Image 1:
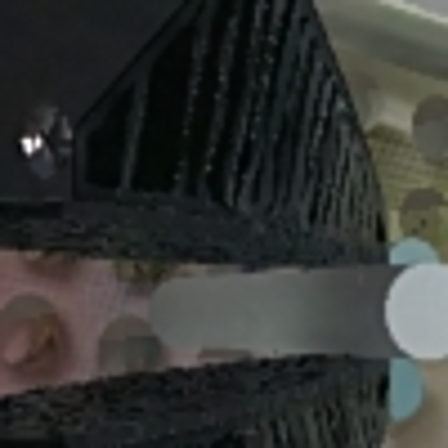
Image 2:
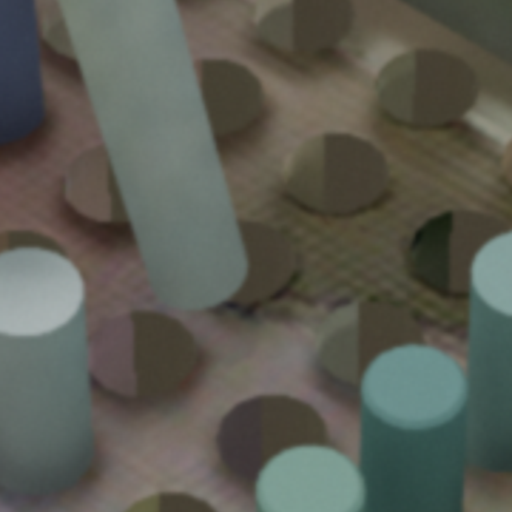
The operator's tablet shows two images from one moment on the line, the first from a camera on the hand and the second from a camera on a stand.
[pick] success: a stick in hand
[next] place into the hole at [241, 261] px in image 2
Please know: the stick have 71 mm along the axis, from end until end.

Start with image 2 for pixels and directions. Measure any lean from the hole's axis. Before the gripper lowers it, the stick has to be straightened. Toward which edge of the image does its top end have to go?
Right

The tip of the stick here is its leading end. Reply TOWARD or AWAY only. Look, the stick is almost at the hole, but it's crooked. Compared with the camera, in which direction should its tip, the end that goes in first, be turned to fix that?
AWAY

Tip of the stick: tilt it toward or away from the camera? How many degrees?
Away, 1.7°

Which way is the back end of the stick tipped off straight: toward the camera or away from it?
The back end is tipped away from the camera.

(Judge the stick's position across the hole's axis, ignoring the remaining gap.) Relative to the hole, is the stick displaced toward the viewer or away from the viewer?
Toward the viewer

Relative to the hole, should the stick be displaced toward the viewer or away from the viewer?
Away from the viewer

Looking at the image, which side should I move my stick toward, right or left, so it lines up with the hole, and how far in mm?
Right, 3.3 mm

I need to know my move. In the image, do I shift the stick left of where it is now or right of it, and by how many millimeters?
Right of it, 3.3 mm

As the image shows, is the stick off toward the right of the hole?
No
